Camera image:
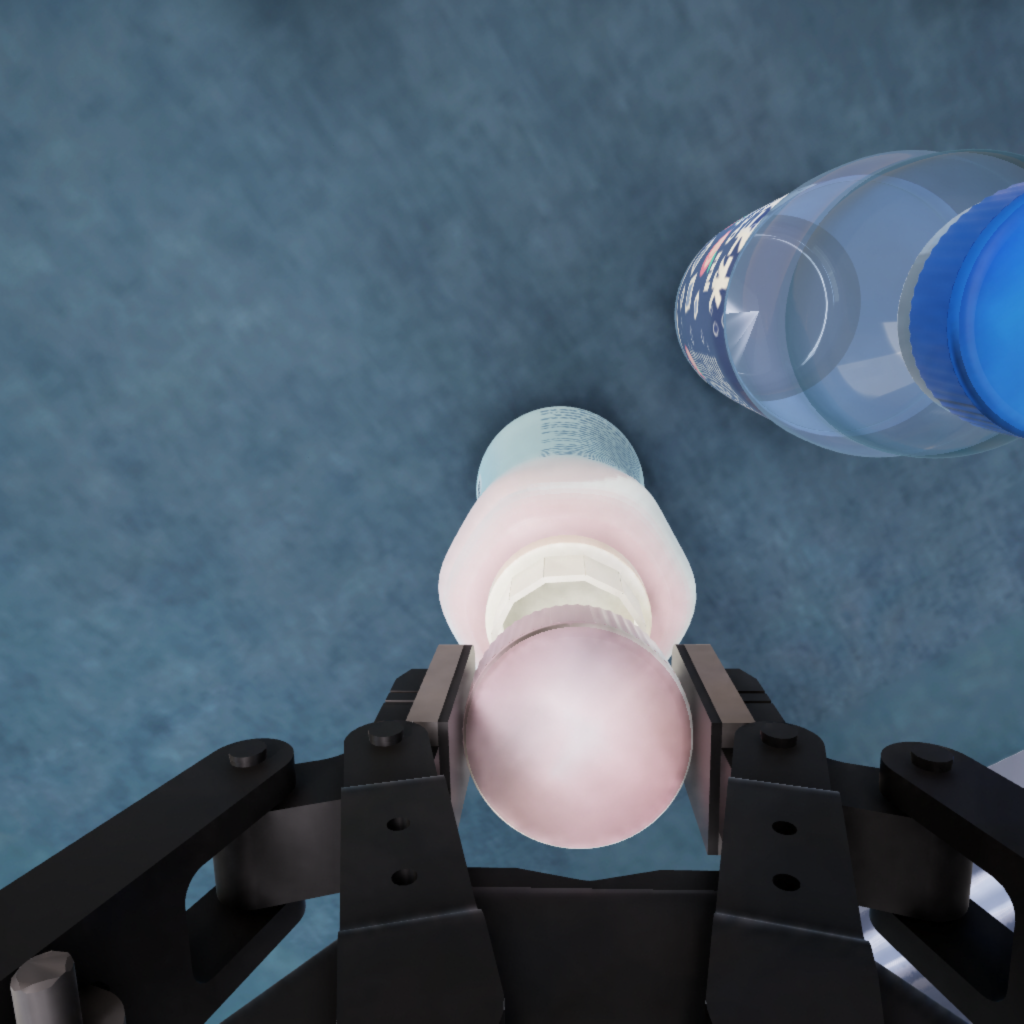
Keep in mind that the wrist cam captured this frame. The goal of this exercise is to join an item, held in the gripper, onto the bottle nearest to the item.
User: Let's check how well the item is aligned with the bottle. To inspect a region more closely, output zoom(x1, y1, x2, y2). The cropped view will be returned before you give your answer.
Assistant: zoom(300, 470, 730, 900)
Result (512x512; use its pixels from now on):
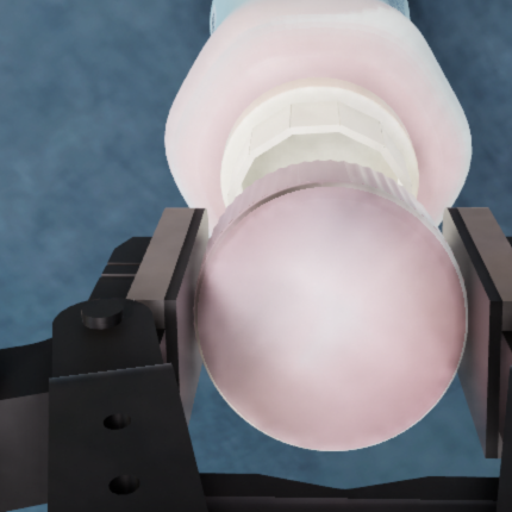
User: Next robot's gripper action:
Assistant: Swing the item's back end 11.4 deg away from the viewer, pivoting on its leading end. Move the item 2.9 mm toward the viewer. Then slide it straight on.
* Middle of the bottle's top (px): (320, 212)
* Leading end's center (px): (325, 282)
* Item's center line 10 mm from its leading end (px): (327, 302)
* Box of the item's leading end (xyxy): [201, 159, 451, 405]
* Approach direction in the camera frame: [0.06, -0.24, 0.97]
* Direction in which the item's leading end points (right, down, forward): [0.05, -0.05, 1.00]
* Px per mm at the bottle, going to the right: 5.5
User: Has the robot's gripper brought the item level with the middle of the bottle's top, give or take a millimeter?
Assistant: No
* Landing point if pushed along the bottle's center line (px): (323, 227)
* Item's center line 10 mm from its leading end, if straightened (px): (326, 315)
